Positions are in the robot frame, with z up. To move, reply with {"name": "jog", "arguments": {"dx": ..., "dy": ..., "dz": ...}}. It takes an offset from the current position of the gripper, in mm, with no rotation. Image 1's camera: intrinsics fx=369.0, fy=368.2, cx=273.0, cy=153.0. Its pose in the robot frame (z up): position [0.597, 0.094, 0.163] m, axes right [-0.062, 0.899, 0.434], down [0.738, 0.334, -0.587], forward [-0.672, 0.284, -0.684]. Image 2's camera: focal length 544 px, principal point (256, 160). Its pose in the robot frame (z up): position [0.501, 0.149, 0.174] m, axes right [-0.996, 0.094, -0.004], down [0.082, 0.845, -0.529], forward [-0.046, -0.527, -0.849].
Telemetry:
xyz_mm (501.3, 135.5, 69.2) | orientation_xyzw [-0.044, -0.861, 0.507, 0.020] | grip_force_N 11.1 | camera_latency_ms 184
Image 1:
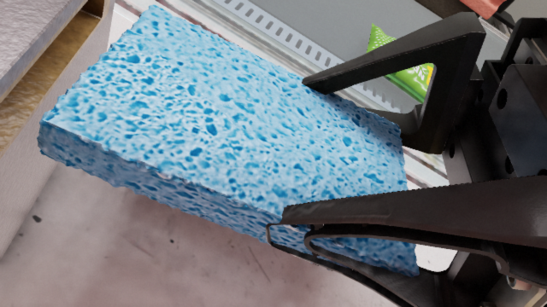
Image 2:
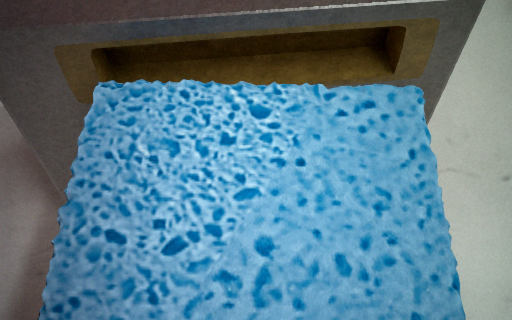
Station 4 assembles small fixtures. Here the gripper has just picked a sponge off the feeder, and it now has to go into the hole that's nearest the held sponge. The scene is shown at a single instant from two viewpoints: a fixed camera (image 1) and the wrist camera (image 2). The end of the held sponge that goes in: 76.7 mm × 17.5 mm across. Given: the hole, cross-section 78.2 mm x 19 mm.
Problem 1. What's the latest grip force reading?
11.1 N

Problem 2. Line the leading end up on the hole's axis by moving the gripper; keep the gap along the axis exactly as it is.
{"name": "jog", "arguments": {"dx": 0.5, "dy": 0.0, "dz": -0.1}}
